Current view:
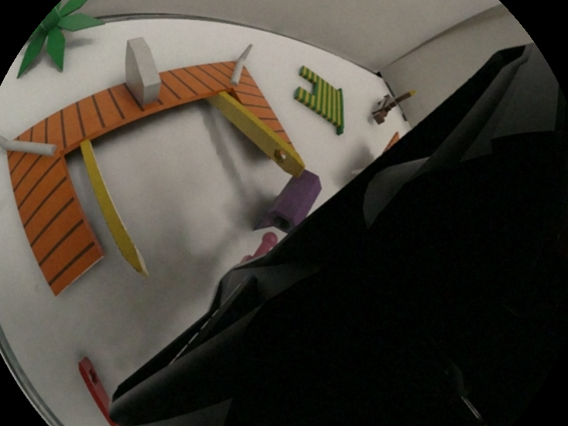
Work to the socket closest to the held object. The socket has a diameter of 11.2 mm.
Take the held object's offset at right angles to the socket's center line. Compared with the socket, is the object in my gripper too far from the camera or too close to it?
It's too far from the camera.
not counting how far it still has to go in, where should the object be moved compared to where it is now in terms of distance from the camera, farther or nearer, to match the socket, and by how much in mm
nearer, 6.8 mm
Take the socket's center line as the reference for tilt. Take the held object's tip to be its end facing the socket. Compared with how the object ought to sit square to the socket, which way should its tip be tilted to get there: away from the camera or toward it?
Toward it
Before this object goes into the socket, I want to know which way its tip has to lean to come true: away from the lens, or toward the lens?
Toward the lens
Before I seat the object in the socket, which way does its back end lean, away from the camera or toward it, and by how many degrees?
Toward the camera, by 7 degrees.
